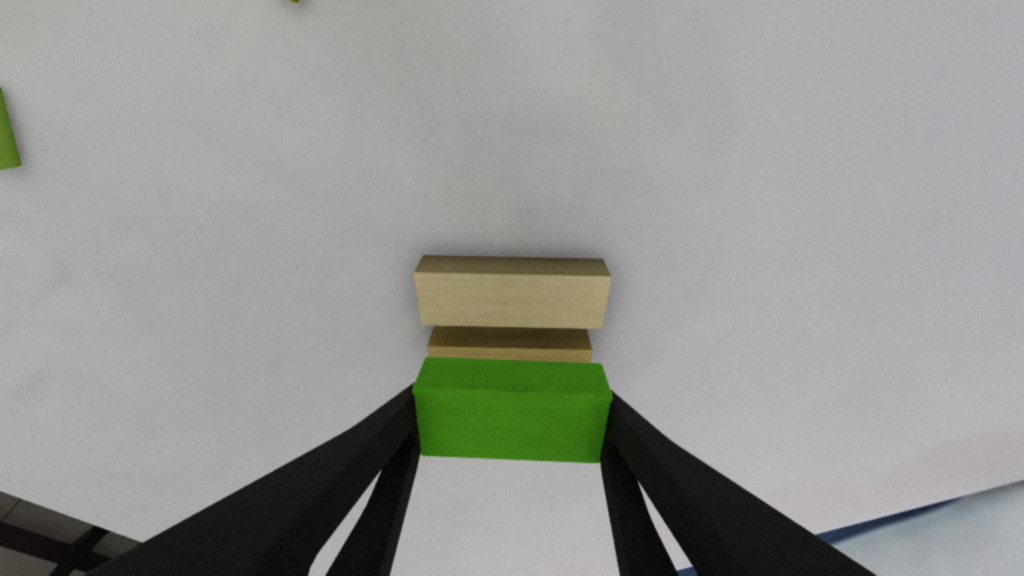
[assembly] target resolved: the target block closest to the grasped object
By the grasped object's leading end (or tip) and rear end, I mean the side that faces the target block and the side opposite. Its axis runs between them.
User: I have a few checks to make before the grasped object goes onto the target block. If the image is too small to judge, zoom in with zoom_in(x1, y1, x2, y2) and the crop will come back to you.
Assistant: zoom_in(310, 120, 730, 540)
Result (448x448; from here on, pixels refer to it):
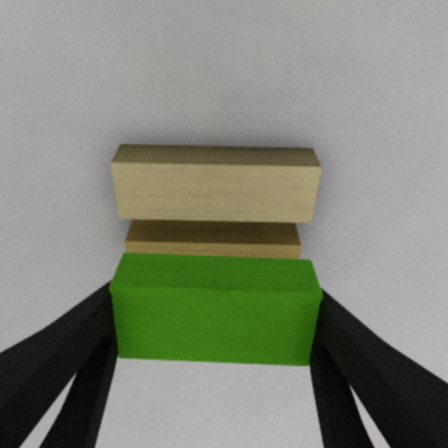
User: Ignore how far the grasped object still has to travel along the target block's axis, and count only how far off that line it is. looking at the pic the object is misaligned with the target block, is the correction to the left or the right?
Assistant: to the left
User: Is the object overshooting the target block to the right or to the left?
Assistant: right
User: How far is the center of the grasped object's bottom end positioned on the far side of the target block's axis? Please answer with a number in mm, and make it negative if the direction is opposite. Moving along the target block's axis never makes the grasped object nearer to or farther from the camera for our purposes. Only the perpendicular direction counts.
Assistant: +16.1
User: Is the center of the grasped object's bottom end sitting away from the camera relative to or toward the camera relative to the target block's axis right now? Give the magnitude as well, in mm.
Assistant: away, 16.1 mm
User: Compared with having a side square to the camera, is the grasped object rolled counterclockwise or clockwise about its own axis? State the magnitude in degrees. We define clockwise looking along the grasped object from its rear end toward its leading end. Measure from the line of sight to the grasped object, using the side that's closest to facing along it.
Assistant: counterclockwise, 0.4°
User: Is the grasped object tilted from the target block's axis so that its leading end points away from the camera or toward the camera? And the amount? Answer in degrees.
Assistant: away, 6.0°
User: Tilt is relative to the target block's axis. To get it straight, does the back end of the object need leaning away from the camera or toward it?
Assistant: Away from the camera
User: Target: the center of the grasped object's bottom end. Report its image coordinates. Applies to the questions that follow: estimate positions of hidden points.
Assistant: [215, 291]
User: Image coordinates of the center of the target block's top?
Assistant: [215, 194]
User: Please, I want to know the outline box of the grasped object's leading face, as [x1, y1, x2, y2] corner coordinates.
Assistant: [122, 251, 312, 327]
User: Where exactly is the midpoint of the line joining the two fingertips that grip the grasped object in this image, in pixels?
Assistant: [215, 298]
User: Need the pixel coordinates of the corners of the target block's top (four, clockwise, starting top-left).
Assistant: [109, 162], [322, 166], [311, 223], [117, 219]
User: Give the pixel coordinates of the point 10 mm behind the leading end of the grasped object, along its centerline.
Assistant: [214, 315]
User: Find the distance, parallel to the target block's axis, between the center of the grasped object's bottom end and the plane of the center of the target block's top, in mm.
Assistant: 30.2 mm
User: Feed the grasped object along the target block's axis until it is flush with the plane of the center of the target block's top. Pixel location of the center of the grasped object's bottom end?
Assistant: [217, 229]
